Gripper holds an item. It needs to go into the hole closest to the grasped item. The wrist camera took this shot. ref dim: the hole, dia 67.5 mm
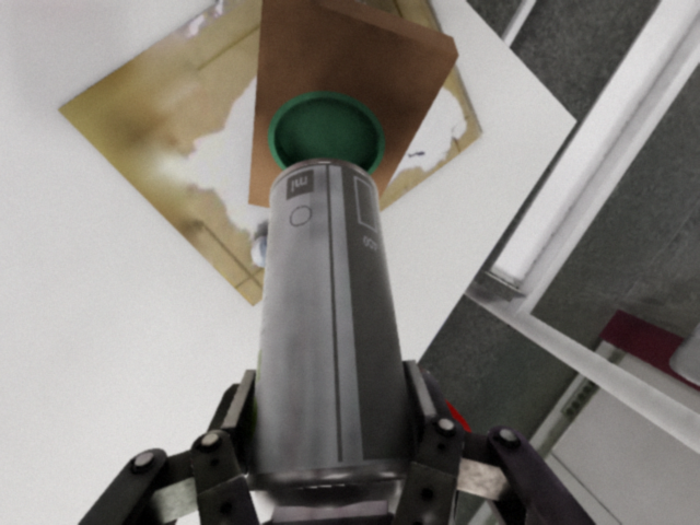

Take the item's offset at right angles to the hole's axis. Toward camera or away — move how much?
10.6 mm toward the camera.
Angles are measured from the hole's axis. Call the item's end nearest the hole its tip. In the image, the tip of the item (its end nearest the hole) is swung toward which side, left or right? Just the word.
left
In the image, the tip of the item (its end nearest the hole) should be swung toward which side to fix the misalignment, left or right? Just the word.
right
